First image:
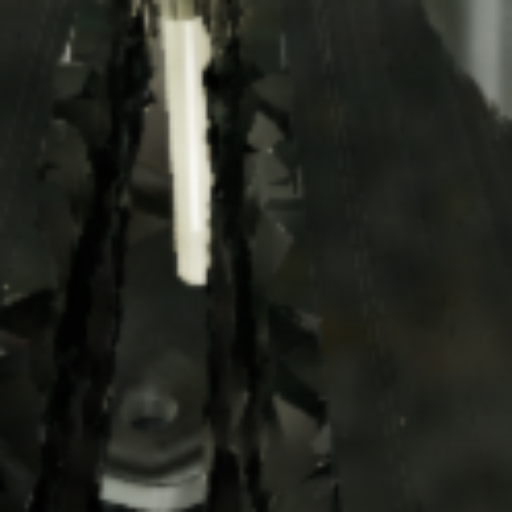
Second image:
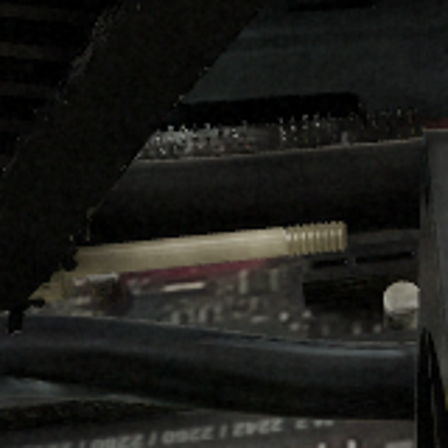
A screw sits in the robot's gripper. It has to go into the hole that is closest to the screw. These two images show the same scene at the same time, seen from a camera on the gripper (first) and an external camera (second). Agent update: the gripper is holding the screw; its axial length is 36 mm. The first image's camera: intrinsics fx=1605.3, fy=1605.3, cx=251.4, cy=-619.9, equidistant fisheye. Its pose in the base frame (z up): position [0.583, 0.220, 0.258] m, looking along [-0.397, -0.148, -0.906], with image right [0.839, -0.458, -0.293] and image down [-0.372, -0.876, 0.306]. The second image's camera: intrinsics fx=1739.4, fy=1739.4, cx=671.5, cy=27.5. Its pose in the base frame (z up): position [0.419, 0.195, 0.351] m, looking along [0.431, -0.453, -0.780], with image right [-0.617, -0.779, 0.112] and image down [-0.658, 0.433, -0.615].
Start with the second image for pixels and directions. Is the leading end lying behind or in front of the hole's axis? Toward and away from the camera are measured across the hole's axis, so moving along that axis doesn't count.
Behind
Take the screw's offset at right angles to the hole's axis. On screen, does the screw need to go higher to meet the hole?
Yes
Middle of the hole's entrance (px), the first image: (148, 409)
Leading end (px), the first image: (200, 272)
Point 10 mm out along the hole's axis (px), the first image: (141, 336)
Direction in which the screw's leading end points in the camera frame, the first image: [0.02, 0.95, 0.32]
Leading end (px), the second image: (346, 235)
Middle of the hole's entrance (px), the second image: (427, 201)
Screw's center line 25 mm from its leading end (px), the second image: (114, 258)
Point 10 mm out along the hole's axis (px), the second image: (334, 209)
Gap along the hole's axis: 8.9 mm
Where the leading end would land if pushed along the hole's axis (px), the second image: (425, 227)
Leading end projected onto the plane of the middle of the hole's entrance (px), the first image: (203, 338)
